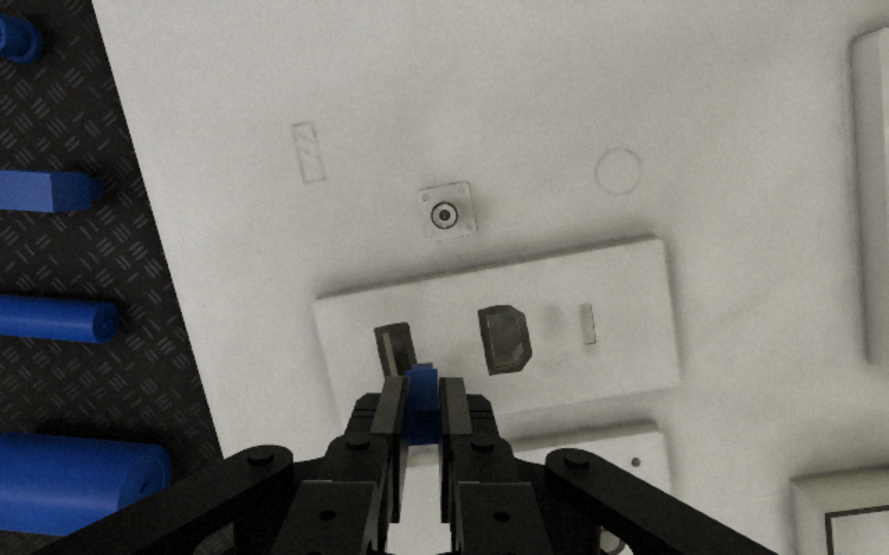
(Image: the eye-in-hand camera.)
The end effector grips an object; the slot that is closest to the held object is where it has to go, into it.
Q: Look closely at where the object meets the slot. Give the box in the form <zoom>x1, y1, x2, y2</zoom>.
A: <zoom>360, 300, 500, 440</zoom>
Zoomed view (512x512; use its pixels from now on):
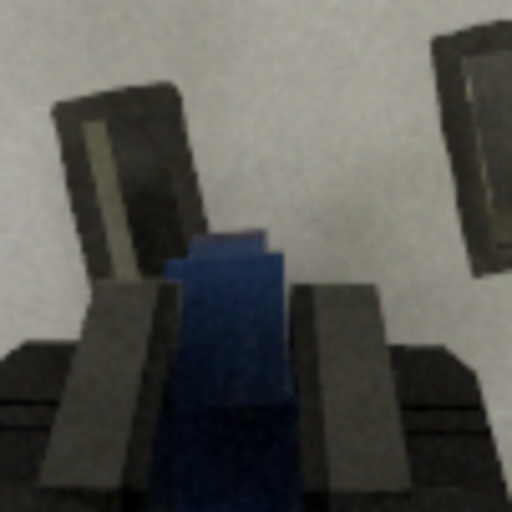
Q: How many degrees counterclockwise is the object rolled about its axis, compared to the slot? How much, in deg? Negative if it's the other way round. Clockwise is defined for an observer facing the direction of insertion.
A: -6
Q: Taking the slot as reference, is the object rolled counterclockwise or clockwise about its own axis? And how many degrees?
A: Clockwise, 6 deg
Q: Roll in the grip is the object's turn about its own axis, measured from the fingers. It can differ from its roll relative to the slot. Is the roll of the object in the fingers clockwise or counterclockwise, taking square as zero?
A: Counterclockwise
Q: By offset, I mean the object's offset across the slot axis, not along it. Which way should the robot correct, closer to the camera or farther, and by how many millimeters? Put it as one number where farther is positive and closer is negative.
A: -1.9 mm
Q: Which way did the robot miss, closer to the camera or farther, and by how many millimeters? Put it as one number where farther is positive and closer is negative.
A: +1.9 mm
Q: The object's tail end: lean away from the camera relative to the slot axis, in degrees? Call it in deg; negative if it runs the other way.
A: -2
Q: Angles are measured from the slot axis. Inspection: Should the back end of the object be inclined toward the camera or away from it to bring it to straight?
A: The back end should be inclined 2° away from the camera.
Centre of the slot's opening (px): x=139, y=214
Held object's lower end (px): x=237, y=333
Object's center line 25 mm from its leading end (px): x=232, y=462
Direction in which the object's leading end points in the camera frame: [-0.02, -0.17, 0.98]
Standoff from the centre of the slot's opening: 14.2 mm
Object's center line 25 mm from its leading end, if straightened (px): x=205, y=467
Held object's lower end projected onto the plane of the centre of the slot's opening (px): x=252, y=272
